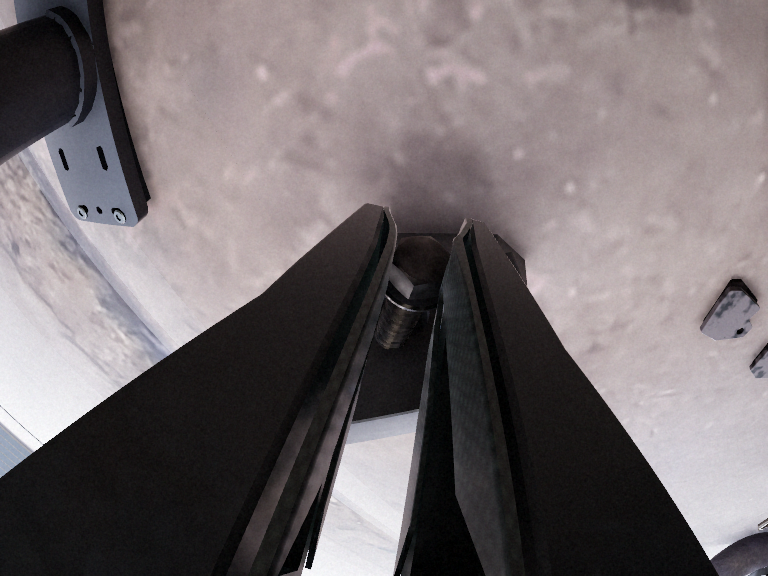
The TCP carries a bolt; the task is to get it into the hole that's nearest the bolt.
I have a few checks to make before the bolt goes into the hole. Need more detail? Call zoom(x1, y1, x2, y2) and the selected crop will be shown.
zoom(270, 230, 460, 420)
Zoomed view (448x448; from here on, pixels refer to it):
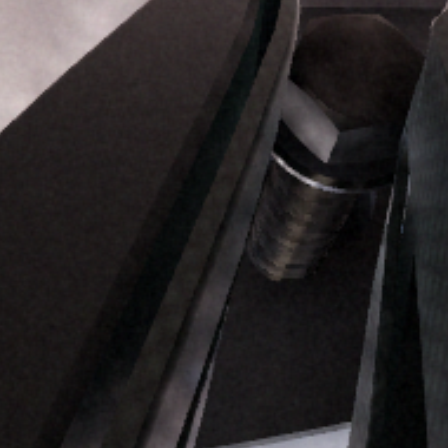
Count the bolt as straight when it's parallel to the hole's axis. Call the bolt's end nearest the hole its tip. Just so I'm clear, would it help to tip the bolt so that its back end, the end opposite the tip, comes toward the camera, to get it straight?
No
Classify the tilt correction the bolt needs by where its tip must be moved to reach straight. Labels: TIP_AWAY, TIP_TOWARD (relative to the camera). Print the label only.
TIP_TOWARD
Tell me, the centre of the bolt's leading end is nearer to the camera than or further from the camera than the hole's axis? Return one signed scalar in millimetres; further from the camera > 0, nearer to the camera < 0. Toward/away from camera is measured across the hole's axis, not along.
-6
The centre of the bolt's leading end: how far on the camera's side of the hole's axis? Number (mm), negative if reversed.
+6
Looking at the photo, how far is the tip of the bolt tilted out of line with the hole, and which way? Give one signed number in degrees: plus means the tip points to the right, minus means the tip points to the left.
-14°
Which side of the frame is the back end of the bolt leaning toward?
Right
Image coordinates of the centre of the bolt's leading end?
(286, 246)
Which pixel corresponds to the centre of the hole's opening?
(313, 196)
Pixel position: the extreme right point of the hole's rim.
(375, 188)
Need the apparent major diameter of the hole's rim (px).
126
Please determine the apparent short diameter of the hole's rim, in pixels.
110
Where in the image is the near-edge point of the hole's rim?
(321, 254)
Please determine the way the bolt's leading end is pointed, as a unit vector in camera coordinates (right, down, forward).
[-0.15, 0.50, 0.85]
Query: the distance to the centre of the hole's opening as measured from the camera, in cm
10.5 cm
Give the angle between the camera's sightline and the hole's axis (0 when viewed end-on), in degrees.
27
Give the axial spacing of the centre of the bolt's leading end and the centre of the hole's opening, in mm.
2
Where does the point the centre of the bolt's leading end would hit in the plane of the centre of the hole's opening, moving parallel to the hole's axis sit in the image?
(287, 253)
